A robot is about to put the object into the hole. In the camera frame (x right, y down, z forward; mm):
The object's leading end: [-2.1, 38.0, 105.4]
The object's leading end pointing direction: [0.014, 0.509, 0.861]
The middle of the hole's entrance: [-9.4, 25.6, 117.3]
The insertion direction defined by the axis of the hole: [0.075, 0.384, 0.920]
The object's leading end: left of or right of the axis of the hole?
right
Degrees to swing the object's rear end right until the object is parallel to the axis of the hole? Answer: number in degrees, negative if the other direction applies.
-3
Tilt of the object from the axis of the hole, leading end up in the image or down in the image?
down
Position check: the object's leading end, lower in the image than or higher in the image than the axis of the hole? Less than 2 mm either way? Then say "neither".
lower
